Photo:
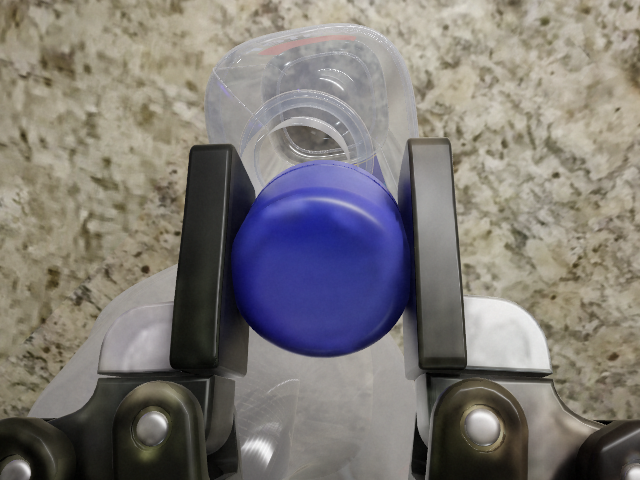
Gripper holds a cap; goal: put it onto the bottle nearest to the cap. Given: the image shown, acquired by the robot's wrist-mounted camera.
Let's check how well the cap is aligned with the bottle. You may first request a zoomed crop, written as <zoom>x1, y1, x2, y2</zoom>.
<zoom>90, 30, 460, 400</zoom>
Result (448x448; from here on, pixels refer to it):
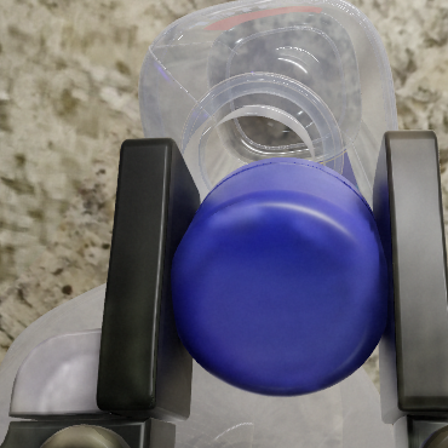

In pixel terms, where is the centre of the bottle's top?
[253, 179]

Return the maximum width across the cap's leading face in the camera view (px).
190

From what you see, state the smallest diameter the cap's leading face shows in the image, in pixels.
177

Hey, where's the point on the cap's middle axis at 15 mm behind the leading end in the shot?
[280, 287]

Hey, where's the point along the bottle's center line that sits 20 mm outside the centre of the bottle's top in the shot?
[241, 211]

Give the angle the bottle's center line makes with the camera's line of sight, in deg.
14

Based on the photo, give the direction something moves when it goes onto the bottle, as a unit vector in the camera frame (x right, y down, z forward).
[0.04, -0.34, 0.94]

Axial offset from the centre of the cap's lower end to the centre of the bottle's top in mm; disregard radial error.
Unclear from nearly end-on: about 3 to 14 mm. A side view would settle it.

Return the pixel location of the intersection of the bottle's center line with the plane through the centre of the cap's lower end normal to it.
[248, 190]

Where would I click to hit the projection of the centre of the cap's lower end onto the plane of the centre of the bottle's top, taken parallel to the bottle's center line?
[286, 235]

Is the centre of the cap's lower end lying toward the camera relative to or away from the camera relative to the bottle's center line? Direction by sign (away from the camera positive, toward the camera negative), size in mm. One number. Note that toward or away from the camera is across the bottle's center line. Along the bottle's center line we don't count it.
+8.6

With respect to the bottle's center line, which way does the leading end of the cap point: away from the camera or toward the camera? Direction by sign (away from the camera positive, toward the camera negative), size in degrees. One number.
-1

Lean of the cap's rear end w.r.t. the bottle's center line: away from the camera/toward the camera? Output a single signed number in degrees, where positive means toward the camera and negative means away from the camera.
-1

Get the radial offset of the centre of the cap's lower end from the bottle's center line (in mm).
11.6
